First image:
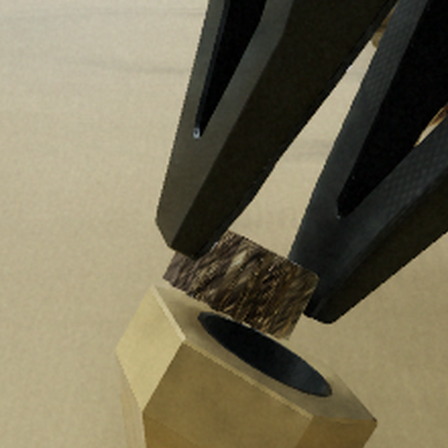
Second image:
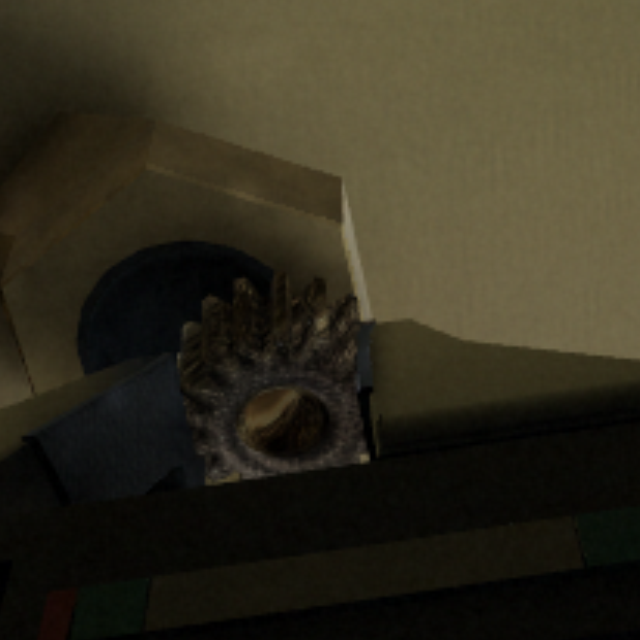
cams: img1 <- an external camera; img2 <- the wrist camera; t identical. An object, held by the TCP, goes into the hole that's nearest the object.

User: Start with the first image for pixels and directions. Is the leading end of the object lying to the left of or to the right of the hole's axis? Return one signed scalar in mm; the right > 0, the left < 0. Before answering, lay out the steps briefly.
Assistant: Leading end at [225, 308], hole at [265, 353]
Gap along the axis ≈ 3.4 mm
Pushed straight in, it lands at [214, 328]
Its miss has a component of 57.0 px to the left
Scale that way ≈ 6.57 px/mm
Offset = 57.0 / 6.57 = 8.7 mm
Answer: -8.7
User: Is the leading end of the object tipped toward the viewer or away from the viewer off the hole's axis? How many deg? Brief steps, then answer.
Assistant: Leading end at [225, 308]
10 mm back along its center line: [255, 248]
If it were straight, that would be at [259, 251]
The difference has a component of 1.1 px away from the viewer
At about 0.95 px/mm, that's 1.1 / 0.95 = 1.2 mm
Its tail end leans asin(1.2 / 10) = 7° that way, so its leading end points toward the viewer
Answer: Toward, 7°
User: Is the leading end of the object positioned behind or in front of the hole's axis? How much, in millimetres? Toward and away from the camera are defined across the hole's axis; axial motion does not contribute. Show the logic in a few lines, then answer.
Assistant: The first image: leading end at [225, 308], hole at [265, 353]
The second image: leading end at [281, 356], hole at [193, 344]
Let g be the gap along the axis, d the offset away from the first image's camera, and s the offset to the right in the first image
s ≈ -8.7 mm
In the first image it looks 2.6 mm out along the axis: 0.97 g + 0.22 d + 0.01 s = 2.6
In the second image it looks 0.1 mm out along the axis: 0.48 g + 0.87 d - 0.12 s = 0.1
Solving: g = 3.4 mm, d = -3.0 mm
Answer: In front, 3.0 mm
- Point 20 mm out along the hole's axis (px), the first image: [333, 241]
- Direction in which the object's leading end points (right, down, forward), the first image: [-0.45, 0.88, 0.13]
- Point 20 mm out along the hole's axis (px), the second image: [180, 445]
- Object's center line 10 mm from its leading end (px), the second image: [282, 417]
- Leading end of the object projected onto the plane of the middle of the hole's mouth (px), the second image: [281, 340]
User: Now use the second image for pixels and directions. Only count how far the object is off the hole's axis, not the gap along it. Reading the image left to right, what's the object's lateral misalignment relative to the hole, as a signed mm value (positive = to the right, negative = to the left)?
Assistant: +9.1 mm
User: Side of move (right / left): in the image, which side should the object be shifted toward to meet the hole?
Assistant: Left
